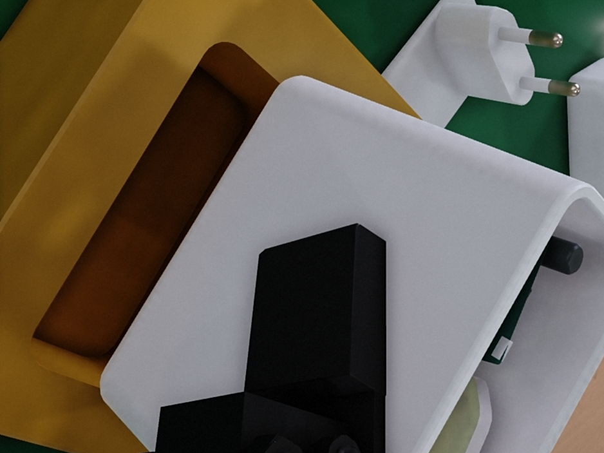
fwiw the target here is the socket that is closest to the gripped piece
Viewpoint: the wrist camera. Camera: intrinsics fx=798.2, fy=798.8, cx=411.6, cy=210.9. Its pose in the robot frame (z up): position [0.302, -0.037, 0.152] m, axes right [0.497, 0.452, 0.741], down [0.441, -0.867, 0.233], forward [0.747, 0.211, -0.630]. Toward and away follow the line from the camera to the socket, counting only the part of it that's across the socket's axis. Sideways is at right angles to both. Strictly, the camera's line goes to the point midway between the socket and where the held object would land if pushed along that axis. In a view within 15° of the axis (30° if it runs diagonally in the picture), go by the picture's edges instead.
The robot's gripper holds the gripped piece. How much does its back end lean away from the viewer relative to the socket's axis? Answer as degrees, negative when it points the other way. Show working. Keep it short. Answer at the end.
If it were straight, the gripped piece would be seen about 42° from end-on
It's seen about 42° from end-on
Its back end leans 42 - 42 = 0°
So: 0

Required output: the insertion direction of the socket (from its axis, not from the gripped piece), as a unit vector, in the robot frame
[0.00, 0.00, -1.00]

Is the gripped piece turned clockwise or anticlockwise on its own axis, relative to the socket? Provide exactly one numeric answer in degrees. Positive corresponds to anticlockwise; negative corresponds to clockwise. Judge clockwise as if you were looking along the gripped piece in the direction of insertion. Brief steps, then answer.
Across its leading end, its midline runs from (159, 413) to (343, 107)
Matched to the socket, that would run from (150, 411) to (349, 113)
So it's rolled about 4° anticlockwise
So: +4

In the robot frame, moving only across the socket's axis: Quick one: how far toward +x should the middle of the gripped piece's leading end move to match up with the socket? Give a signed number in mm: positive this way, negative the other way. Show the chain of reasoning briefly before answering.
Move toward the bottom of the picture ≈ -0.6 mm, along [0.11, -0.99, 0.00]
Move away from the viewer ≈ -0.5 mm, along [0.99, 0.11, 0.00]
x: -0.6 × 0.11 + -0.5 × 0.99 = -0.6 mm
So: -0.6

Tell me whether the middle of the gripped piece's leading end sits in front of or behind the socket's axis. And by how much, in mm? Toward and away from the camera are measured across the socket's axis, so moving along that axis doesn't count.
0.5 mm behind

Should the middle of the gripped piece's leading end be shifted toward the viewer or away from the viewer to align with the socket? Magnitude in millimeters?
0.5 mm toward

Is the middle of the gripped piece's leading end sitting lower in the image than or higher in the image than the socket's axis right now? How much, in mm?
0.6 mm lower

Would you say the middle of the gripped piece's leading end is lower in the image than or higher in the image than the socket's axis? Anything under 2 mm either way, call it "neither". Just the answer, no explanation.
neither

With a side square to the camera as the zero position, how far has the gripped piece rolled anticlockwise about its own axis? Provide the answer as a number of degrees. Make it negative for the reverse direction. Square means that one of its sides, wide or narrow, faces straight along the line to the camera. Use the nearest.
+5

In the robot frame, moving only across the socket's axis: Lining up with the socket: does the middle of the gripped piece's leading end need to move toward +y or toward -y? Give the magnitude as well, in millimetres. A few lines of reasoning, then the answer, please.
Move toward the bottom of the picture ≈ -0.6 mm, along [0.11, -0.99, 0.00]
Move away from the viewer ≈ -0.5 mm, along [0.99, 0.11, 0.00]
y: -0.6 × -0.99 + -0.5 × 0.11 = 0.5 mm
So: 0.5 mm +y

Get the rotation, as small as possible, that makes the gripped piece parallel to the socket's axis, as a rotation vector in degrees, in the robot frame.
[-7, -1, 0]

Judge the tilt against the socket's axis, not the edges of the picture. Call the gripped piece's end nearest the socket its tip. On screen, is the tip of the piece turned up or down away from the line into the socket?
up

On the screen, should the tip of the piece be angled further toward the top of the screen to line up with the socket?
No
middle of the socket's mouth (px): (195, 228)
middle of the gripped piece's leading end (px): (253, 257)
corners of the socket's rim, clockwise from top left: (219, 28), (331, 129), (172, 413), (17, 358)
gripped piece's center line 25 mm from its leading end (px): (348, 321)
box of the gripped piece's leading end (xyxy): [83, 61, 390, 429]
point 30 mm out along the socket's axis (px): (304, 276)
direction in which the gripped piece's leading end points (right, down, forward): [-0.69, -0.34, 0.64]
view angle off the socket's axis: 37 deg
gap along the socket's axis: 16.8 mm
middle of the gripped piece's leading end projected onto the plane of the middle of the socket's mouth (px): (195, 232)
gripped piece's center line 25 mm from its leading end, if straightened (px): (357, 303)
